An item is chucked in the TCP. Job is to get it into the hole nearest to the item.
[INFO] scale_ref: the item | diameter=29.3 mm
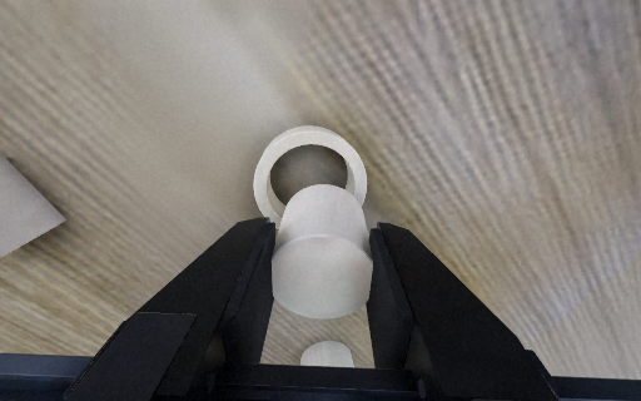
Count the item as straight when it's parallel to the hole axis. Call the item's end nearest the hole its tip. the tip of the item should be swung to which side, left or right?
left

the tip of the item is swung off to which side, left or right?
right

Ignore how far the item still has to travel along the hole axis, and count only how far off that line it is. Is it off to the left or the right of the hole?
right

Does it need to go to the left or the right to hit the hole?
left

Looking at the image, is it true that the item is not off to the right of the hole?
No

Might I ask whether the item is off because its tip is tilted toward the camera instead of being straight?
Yes

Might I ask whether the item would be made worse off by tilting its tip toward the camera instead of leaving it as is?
Yes

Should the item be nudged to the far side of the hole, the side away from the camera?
No
